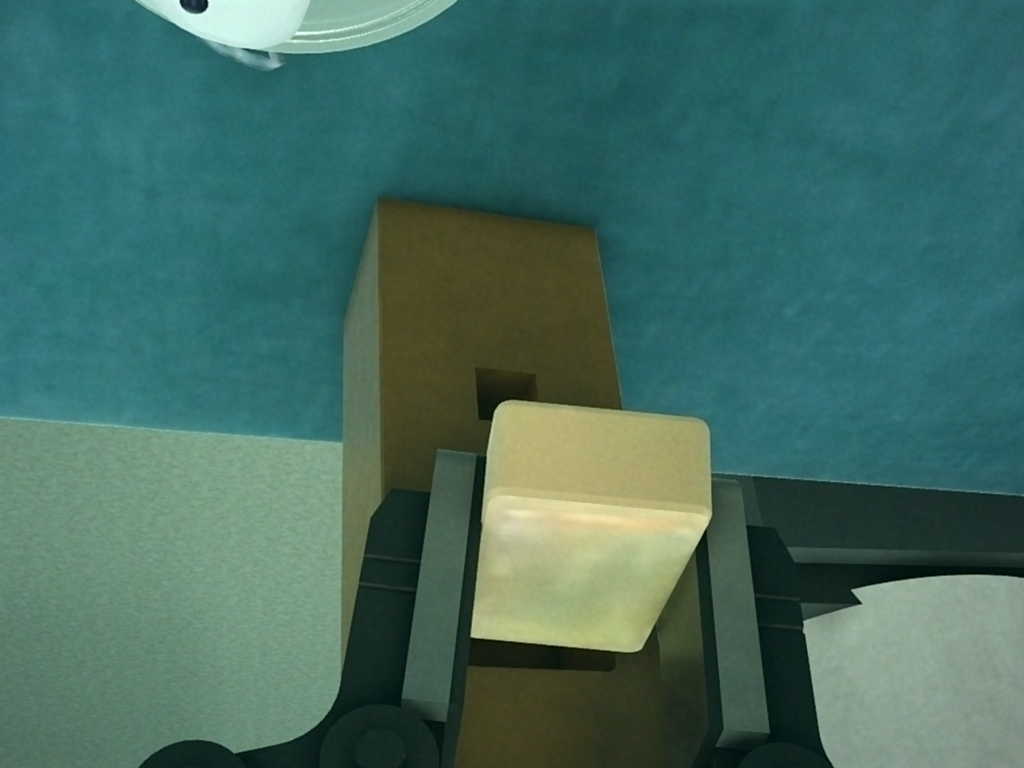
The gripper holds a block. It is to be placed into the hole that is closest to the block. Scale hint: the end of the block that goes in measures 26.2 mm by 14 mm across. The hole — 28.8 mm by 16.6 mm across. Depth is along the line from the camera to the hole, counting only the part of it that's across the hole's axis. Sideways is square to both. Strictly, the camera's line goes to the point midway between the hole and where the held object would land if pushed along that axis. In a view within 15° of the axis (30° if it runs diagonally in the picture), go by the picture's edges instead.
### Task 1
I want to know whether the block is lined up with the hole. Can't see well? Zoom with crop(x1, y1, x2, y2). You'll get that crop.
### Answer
crop(310, 308, 770, 768)
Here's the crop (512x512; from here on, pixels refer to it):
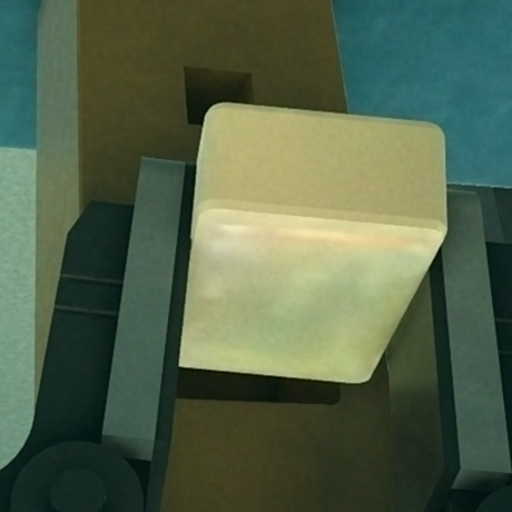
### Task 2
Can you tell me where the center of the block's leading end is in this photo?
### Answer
[268, 330]
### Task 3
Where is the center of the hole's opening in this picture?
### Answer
[242, 348]
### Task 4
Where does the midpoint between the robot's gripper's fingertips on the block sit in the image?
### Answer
[296, 265]
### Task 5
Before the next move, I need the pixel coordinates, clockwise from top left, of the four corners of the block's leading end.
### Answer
[177, 272], [364, 293], [362, 391], [167, 369]
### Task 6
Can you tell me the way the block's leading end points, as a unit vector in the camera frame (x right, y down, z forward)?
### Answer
[-0.10, 0.57, 0.82]
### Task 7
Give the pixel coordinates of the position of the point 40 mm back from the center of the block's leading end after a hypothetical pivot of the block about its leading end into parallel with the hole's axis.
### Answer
[378, 165]
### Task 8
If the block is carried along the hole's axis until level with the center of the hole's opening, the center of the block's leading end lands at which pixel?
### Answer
[226, 392]
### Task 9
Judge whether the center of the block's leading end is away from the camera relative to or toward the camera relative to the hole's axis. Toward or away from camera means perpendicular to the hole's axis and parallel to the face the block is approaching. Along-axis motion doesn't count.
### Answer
Toward
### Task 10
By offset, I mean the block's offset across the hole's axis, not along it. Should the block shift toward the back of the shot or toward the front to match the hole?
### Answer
Toward the back
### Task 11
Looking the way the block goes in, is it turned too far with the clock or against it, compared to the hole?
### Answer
With it
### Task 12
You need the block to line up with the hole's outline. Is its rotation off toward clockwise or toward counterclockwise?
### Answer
It's off toward clockwise.
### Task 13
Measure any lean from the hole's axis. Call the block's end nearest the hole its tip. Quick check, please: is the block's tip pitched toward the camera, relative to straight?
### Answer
No
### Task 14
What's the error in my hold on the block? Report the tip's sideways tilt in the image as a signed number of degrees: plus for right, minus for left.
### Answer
7°
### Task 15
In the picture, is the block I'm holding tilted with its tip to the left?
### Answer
No
